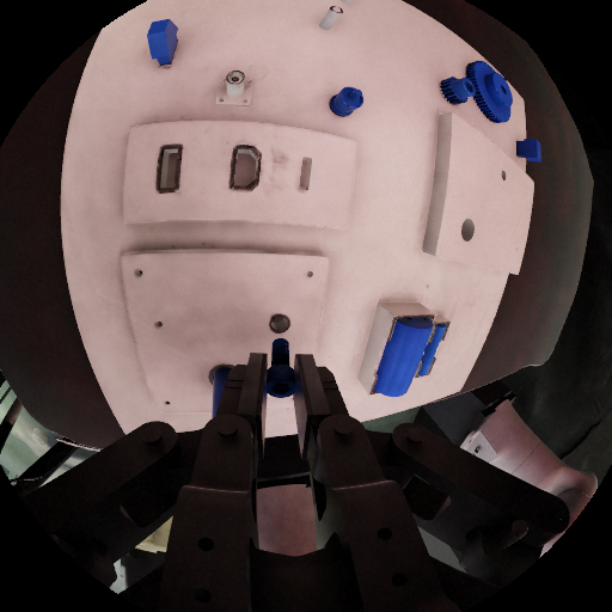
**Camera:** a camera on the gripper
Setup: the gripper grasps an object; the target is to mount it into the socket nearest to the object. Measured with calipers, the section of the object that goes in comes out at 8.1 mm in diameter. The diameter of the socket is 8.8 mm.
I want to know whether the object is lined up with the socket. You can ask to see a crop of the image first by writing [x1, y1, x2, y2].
[210, 310, 330, 430]
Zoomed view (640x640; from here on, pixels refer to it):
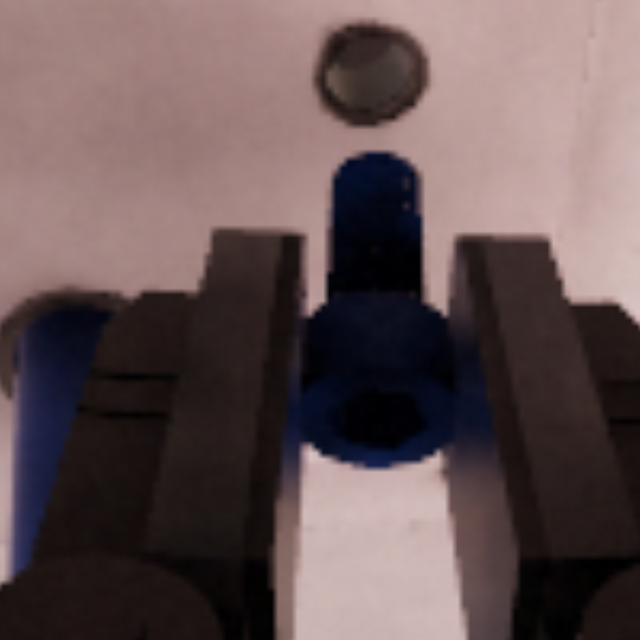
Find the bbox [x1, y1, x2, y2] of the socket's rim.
[328, 37, 410, 111]
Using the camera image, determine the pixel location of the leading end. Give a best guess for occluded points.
(375, 182)
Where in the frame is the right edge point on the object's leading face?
(419, 173)
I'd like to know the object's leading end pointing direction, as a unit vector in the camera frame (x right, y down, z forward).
[-0.09, -0.51, 0.85]
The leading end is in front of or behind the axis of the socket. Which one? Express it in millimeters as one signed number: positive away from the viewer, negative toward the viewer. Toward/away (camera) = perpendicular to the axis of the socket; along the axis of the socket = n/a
-0.7
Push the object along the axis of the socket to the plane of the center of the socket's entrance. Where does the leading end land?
(341, 78)
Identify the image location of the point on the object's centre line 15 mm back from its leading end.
(376, 299)
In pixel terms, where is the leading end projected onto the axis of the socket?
(408, 178)
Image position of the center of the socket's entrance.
(369, 75)
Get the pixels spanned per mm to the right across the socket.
9.5
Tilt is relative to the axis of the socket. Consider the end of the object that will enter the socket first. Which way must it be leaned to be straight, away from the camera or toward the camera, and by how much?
Away from the camera, 4°
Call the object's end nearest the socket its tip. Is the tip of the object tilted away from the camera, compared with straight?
No
